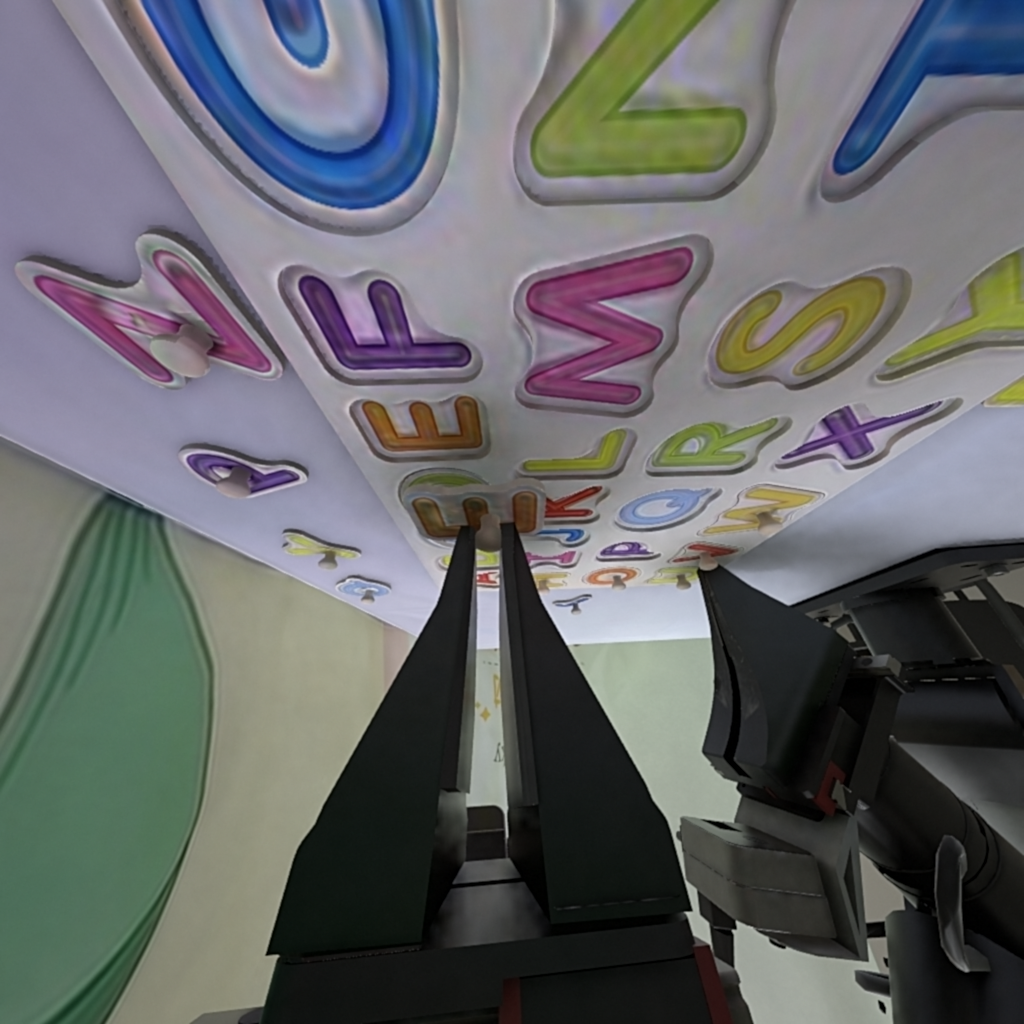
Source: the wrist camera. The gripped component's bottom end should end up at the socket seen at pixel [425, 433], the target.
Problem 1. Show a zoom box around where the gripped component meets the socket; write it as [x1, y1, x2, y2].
[280, 220, 670, 610]
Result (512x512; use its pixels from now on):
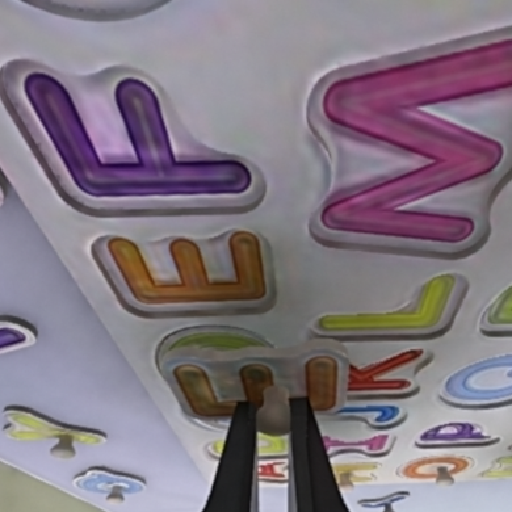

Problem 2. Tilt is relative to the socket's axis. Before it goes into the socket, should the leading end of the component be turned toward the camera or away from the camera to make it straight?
toward

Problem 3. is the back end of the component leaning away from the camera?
no

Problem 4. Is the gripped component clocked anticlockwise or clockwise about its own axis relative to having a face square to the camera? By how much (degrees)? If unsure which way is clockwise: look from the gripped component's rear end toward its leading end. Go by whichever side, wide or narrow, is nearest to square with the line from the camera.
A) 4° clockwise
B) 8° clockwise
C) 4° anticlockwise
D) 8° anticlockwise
D

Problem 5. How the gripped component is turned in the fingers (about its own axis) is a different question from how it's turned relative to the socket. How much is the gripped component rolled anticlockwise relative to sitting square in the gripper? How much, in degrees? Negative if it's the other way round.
7

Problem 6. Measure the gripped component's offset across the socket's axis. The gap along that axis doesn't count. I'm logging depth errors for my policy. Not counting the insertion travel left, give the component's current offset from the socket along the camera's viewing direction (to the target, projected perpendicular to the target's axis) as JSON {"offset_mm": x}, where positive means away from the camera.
{"offset_mm": 4}

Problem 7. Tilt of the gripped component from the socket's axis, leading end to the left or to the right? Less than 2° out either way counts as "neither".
neither
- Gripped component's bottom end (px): (260, 379)
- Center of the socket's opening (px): (191, 279)
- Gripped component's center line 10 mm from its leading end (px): (259, 413)
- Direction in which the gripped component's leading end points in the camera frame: [-0.04, -0.83, 0.55]
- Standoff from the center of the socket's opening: 27 mm
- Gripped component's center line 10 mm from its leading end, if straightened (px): (259, 414)
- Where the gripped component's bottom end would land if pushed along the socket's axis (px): (262, 299)
